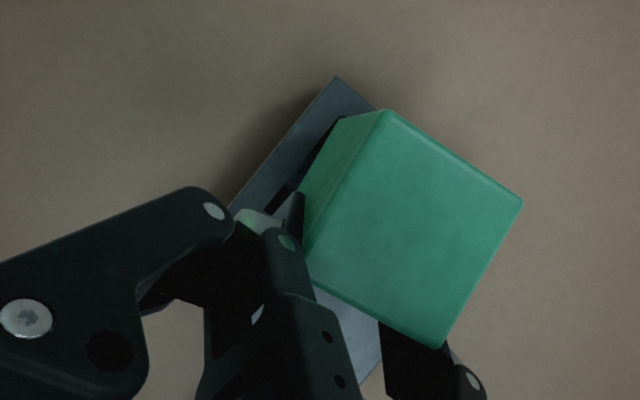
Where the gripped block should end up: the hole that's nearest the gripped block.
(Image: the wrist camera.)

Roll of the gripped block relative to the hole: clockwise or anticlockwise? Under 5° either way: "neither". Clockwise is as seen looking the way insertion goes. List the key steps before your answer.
Across its leading end, its midline runs from (326, 267) to (393, 153)
Matched to the hole, that would run from (318, 263) to (401, 158)
So it's rolled about 8° anticlockwise
So: Anticlockwise
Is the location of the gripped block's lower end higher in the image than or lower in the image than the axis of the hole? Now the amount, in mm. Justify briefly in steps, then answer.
Leading end at (360, 210), hole at (350, 204)
Gap along the axis ≈ 10.5 mm
Pushed straight in, it lands at (354, 206)
Its miss has a component of 2.3 px toward the bottom of the picture
Scale that way ≈ 2.52 px/mm
Offset = 2.3 / 2.52 = 0.9 mm
So: Lower, 0.9 mm
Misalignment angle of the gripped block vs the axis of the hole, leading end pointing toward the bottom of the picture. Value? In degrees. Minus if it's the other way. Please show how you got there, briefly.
Leading end at (360, 210)
30 mm back along its center line: (388, 223)
If it were straight, that would be at (380, 224)
The difference has a component of 0.0 px toward the top of the picture
At about 3.21 px/mm, that's 0.0 / 3.21 = 0.0 mm
Its rear end leans asin(0.0 / 30) = 0° that way
So: 0
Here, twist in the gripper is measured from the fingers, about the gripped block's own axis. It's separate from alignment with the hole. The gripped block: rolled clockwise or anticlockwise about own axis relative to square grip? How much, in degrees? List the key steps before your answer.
Across its leading end, its midline runs from (326, 267) to (393, 153)
Square in the fingers, that would run from (319, 263) to (400, 157)
So it's rolled about 7° anticlockwise
So: Anticlockwise, 7°
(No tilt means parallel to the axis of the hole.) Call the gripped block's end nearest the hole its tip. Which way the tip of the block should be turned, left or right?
It should be turned to the right.
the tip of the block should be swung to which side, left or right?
right
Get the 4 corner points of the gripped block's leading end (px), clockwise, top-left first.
(338, 117), (445, 186), (380, 297), (268, 236)
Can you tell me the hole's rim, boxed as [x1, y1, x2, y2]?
[259, 112, 437, 291]
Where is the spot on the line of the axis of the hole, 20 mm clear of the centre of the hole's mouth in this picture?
(360, 211)
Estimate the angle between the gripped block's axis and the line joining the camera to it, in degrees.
19°
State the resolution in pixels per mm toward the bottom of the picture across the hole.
2.5
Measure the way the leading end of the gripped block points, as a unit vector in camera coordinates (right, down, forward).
[-0.21, -0.11, 0.97]
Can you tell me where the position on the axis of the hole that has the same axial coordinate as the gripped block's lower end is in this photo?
(355, 208)
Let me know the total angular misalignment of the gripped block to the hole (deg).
5°
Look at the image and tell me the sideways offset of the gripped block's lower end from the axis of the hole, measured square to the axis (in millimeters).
2.1 mm
